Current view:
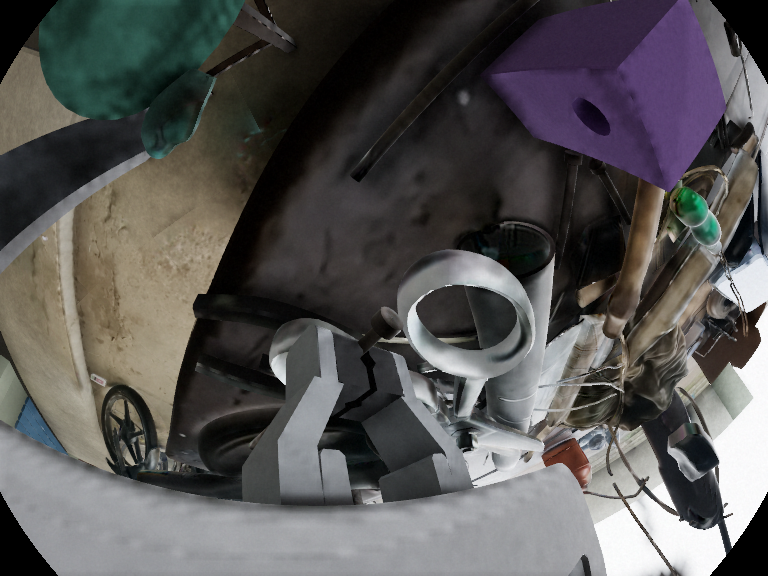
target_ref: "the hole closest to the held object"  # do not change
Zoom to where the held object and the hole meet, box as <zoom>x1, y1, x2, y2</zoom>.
<zoom>280, 0, 640, 360</zoom>
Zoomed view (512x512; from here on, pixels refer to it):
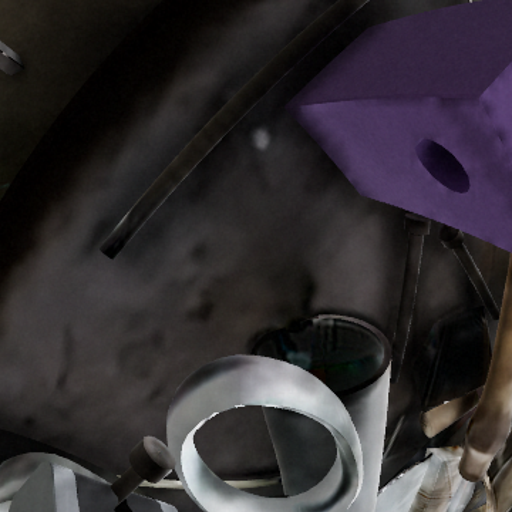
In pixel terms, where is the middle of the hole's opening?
[442, 166]
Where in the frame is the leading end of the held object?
[159, 452]
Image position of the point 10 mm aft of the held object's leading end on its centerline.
[125, 484]
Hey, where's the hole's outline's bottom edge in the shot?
[467, 192]
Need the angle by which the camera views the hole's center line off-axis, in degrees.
62°
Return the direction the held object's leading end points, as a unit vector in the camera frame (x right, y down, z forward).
[0.63, -0.66, -0.41]
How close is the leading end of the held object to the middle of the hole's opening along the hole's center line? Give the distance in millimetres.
71 mm
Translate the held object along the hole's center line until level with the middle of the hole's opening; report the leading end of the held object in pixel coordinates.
[444, 161]
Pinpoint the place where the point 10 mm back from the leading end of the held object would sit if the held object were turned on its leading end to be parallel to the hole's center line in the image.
[125, 485]
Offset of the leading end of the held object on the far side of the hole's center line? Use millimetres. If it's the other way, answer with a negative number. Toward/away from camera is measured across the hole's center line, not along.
-2
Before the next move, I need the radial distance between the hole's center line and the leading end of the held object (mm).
2 mm
